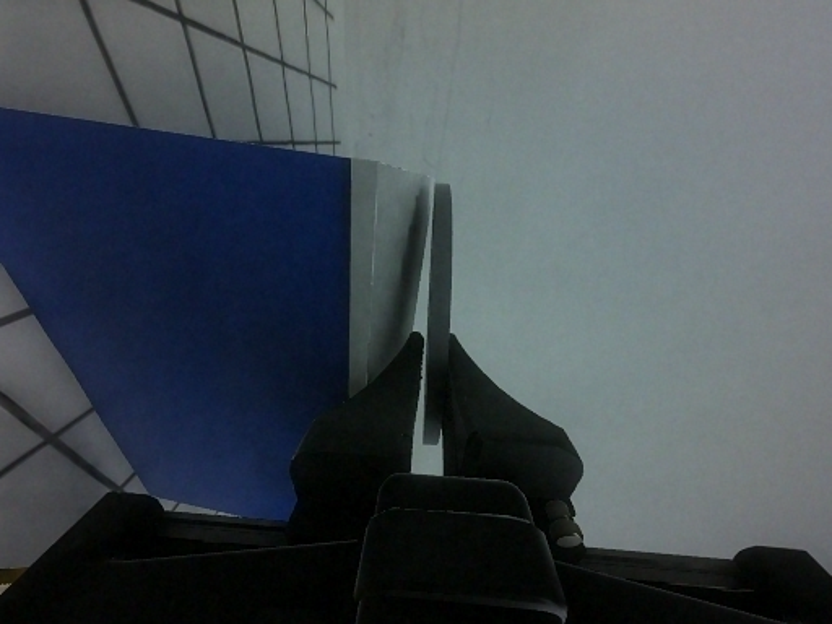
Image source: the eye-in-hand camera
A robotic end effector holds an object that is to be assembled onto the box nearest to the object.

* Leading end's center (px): [428, 313]
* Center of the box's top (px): [405, 321]
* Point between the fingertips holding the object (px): [434, 347]
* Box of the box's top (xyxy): [357, 158, 435, 555]
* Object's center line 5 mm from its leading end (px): [436, 313]
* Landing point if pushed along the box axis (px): [406, 309]
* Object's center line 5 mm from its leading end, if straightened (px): [435, 314]
